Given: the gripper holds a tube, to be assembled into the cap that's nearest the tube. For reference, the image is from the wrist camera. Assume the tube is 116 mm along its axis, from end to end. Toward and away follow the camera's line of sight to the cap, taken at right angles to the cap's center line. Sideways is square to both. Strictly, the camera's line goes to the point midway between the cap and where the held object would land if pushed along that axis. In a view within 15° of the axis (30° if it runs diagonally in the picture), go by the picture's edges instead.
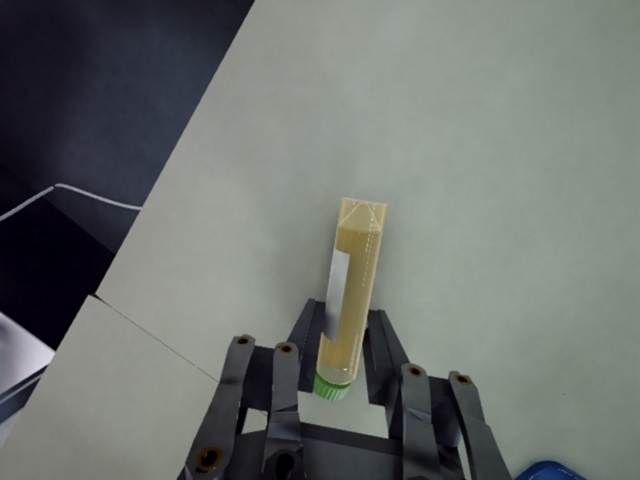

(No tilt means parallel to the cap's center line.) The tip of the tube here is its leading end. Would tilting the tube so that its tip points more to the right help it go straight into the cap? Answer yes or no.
no
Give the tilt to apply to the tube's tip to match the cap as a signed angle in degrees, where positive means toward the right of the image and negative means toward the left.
-14°
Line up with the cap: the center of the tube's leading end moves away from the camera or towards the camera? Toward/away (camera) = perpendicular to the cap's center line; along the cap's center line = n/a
Away
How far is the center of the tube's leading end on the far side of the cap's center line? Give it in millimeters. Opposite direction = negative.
-11.1
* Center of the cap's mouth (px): x=330, y=369
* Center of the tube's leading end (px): x=336, y=370
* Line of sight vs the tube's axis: 52°
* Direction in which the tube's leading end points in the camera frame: [-0.13, 0.97, 0.21]
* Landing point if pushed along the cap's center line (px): x=330, y=381
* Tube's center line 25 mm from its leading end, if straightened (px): x=350, y=340
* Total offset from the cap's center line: 11.7 mm
